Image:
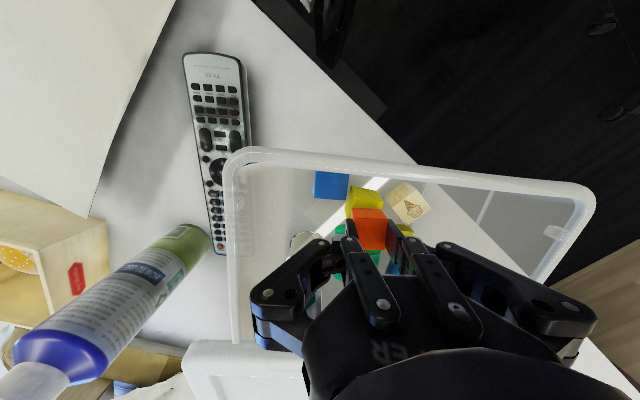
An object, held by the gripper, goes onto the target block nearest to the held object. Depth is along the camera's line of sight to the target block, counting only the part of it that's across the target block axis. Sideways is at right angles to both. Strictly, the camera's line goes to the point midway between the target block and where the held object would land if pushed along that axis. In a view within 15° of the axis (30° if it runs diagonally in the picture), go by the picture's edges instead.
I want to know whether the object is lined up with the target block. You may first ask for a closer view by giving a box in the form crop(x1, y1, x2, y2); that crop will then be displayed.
crop(320, 150, 420, 250)
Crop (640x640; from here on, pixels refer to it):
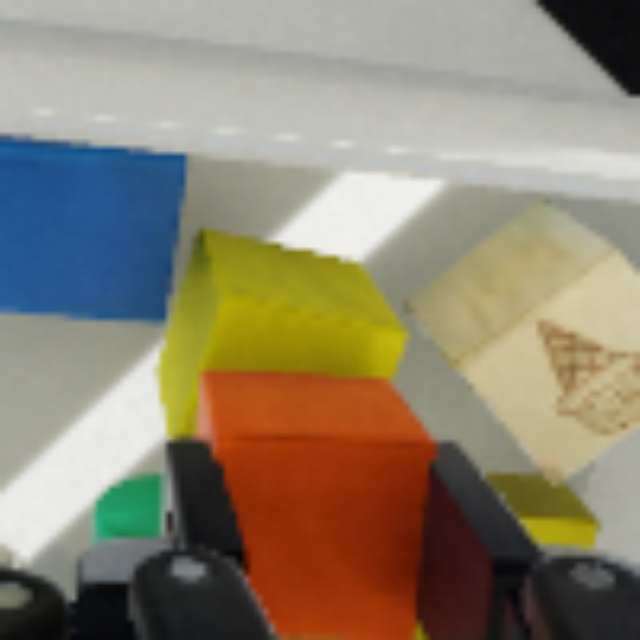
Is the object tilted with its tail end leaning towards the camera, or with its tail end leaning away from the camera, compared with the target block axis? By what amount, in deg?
7 degrees towards
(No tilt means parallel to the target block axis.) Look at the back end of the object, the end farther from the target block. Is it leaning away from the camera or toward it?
Toward it
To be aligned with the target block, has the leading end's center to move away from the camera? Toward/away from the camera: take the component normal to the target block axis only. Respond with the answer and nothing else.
no
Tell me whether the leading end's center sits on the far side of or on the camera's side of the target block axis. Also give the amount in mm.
5.9 mm to the far side
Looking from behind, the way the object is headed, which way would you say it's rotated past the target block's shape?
Counterclockwise.
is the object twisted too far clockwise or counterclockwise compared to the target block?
counterclockwise
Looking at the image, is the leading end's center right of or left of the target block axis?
left
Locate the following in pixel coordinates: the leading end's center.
(286, 462)
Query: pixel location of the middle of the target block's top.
(290, 397)
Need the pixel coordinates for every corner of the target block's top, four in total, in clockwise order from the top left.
(225, 292), (414, 333), (351, 495), (171, 459)
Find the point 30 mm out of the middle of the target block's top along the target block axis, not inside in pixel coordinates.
(339, 494)
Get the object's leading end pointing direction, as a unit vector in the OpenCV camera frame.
[0.05, -0.27, 0.96]
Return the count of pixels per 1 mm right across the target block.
6.4
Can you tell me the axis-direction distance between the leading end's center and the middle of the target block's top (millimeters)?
7.5
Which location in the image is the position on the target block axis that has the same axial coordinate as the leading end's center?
(301, 419)
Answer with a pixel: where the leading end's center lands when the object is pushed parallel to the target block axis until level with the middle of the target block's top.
(275, 439)
